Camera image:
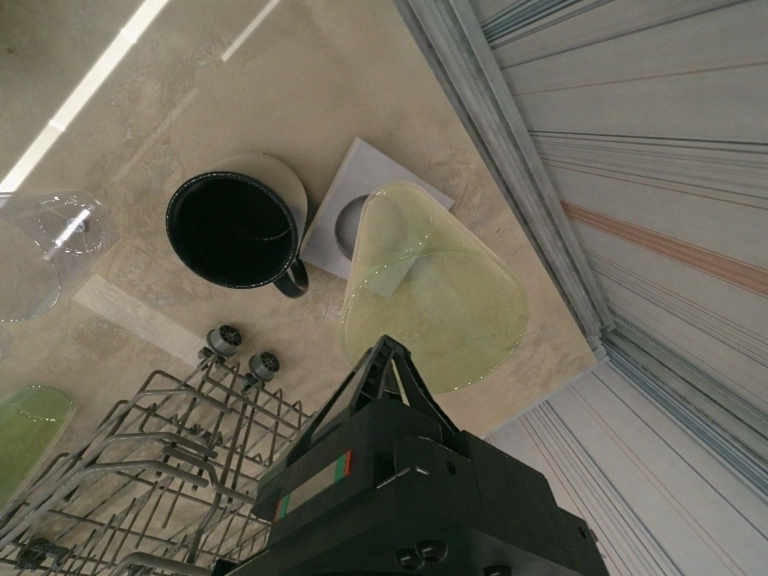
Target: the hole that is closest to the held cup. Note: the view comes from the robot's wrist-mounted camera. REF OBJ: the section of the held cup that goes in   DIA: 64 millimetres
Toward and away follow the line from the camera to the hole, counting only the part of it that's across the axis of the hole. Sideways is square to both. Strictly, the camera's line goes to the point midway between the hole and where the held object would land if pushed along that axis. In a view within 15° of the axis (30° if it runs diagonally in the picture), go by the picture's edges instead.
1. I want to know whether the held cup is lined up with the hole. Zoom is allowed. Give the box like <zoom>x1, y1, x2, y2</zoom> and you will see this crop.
<zoom>270, 40, 560, 330</zoom>
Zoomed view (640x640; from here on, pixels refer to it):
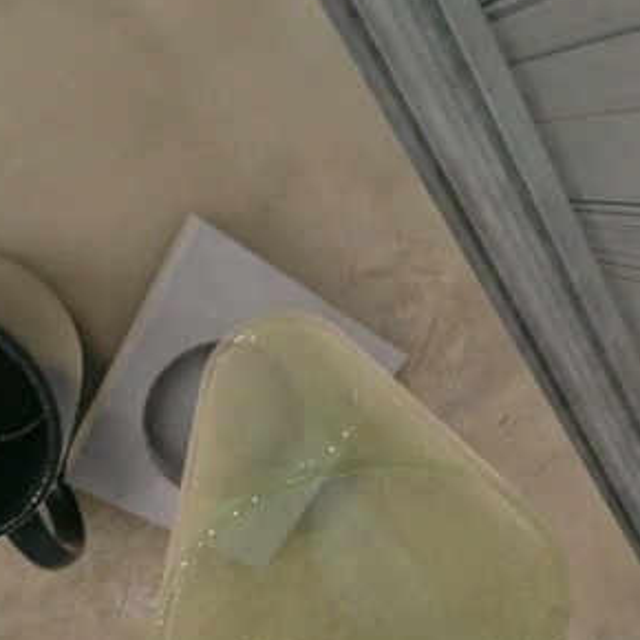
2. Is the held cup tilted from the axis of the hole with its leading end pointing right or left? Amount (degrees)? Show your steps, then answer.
Leading end at (283, 394)
50 mm back along its center line: (301, 451)
If it were straight, that would be at (318, 440)
The difference has a component of 19.7 px left
At about 3.31 px/mm, that's 19.7 / 3.31 = 6.0 mm
Its back end leans asin(6.0 / 50) = 7° that way, so its leading end points right
Answer: right, 7°
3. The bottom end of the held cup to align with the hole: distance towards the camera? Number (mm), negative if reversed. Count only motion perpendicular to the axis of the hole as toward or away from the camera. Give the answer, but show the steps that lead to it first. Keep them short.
Leading end at (283, 394), hole at (225, 424)
Gap along the axis ≈ 22.1 mm
Pushed straight in, it lands at (271, 379)
Its miss has a component of 15.2 px closer to the camera
Scale that way ≈ 2.4 px/mm
Offset = 15.2 / 2.4 = 6.3 mm
Answer: -6.3
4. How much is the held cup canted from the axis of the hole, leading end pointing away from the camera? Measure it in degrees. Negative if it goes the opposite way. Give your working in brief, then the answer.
Leading end at (283, 394)
50 mm back along its center line: (301, 451)
If it were straight, that would be at (318, 440)
The difference has a component of 1.5 px farther from the camera
At about 2.98 px/mm, that's 1.5 / 2.98 = 0.5 mm
Its back end leans asin(0.5 / 50) = 1° that way, so its leading end points closer to the camera
Answer: -1
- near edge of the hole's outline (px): (181, 353)
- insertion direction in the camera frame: [-0.17, -0.47, 0.86]
